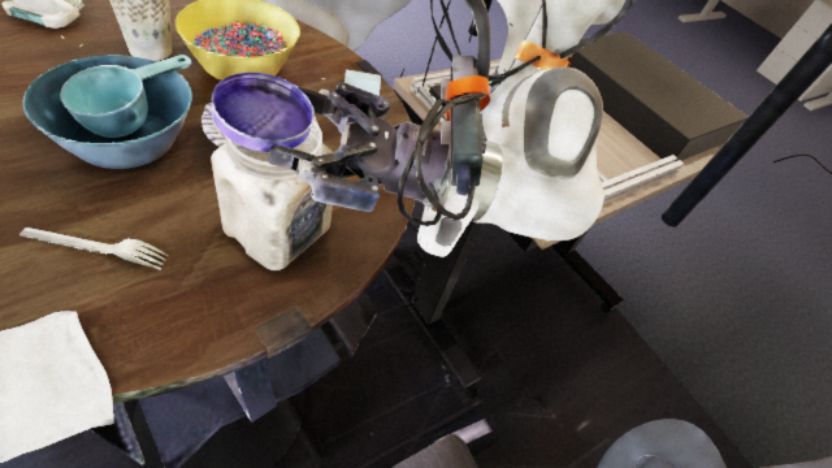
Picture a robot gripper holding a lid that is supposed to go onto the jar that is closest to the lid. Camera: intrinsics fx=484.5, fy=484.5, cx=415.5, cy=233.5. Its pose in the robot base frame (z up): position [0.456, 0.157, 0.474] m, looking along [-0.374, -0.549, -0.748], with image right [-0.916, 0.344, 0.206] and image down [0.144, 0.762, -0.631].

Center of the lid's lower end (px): (263, 117)
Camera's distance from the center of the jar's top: 50.7 cm
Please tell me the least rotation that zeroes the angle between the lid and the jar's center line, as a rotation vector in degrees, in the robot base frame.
[6, 7, 0]
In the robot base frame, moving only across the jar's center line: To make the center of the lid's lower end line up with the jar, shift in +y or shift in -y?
+y
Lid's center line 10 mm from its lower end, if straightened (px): (262, 109)
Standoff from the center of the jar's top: 14.4 mm
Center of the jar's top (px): (275, 132)
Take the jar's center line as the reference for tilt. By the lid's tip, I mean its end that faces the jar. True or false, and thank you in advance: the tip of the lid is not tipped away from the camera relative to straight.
False
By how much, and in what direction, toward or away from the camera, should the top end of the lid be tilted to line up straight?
5° away from the camera
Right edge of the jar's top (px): (322, 134)
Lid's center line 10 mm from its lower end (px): (264, 110)
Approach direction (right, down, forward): [-0.21, 0.63, 0.75]
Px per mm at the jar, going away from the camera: 0.7
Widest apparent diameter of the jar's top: 96 px
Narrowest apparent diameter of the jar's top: 59 px
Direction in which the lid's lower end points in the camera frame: [-0.35, 0.56, 0.75]
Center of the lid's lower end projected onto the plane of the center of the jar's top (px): (263, 129)
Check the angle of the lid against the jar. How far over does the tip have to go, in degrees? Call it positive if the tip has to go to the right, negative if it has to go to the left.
+8°
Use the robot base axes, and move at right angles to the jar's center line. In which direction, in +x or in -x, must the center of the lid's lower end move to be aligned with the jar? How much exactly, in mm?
-x, 10.7 mm
